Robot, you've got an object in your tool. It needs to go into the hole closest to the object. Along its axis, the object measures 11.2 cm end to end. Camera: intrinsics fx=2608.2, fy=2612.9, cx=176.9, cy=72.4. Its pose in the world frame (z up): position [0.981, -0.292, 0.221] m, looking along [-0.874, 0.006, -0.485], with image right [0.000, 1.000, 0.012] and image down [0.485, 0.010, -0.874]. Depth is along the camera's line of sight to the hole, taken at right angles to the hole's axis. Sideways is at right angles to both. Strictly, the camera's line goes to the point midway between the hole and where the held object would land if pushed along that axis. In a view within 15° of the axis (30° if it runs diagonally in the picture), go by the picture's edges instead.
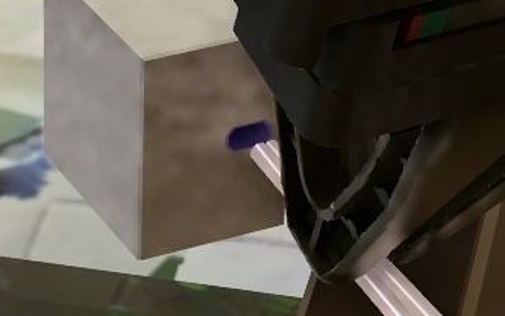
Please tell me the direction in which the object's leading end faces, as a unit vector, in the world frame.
[-0.87, -0.48, 0.13]

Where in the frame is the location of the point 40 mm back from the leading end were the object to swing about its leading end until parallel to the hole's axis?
[396, 279]

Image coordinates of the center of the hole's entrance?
[248, 136]

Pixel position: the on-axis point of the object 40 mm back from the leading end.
[403, 305]

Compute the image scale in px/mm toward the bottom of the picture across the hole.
6.5

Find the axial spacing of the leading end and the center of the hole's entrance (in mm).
0.8 mm

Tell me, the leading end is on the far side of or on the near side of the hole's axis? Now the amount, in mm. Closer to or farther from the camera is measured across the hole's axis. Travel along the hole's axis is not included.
far side, 3.4 mm

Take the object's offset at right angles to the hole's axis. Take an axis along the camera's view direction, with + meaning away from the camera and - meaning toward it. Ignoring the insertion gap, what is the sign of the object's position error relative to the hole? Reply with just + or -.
+

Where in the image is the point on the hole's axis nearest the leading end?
[251, 138]

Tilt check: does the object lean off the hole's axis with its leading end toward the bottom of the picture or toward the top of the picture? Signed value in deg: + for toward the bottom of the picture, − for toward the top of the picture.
-3

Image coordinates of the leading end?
[264, 149]

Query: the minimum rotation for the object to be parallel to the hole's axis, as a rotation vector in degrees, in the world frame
[3, -6, -2]

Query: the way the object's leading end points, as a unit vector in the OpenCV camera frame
[-0.48, -0.54, 0.70]

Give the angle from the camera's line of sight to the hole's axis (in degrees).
41°

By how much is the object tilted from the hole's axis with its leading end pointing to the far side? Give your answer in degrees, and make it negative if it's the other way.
-7

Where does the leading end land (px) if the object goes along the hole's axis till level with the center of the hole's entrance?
[261, 147]

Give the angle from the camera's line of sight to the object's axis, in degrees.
48°
